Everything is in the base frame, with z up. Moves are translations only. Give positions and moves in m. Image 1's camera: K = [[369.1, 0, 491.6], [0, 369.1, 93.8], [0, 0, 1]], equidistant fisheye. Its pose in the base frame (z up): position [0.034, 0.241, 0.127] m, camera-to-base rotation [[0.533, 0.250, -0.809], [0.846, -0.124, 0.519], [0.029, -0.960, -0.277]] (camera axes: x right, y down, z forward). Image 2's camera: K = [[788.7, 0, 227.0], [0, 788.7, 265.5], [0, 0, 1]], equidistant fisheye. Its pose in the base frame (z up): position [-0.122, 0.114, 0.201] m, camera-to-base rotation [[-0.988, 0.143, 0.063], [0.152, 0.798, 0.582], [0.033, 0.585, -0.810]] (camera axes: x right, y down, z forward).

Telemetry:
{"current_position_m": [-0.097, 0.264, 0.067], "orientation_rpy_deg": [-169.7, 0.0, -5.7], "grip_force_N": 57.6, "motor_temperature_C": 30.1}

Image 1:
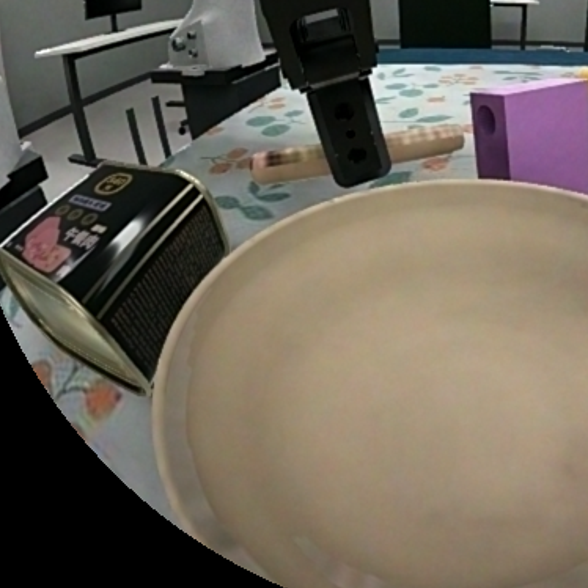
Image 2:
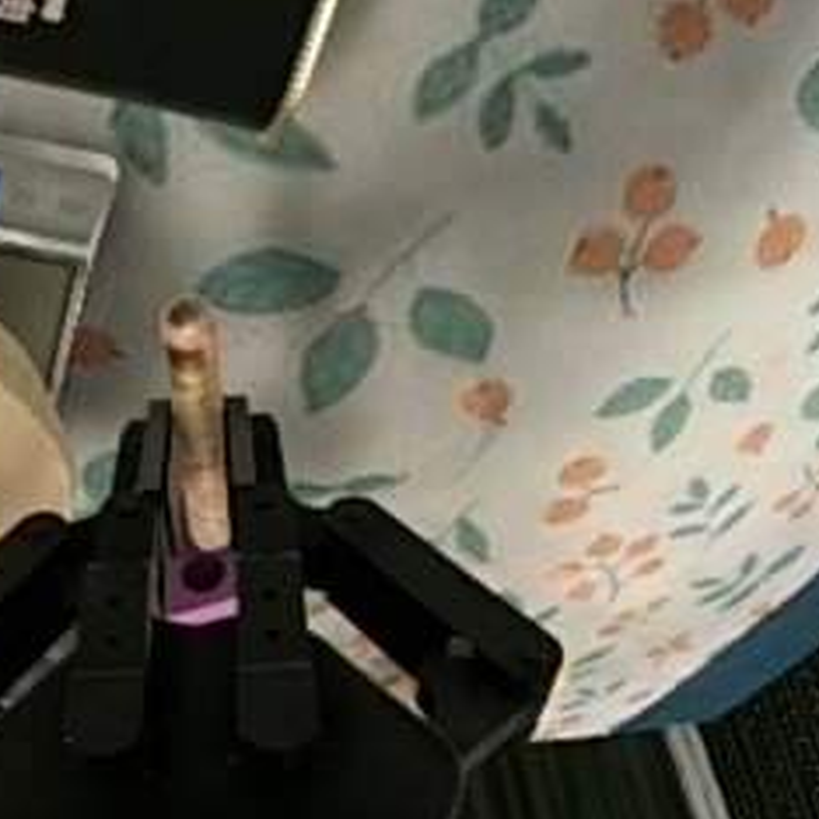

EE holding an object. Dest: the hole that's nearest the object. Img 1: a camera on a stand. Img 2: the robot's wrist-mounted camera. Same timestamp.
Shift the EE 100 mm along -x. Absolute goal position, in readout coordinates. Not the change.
[-0.197, 0.264, 0.067]
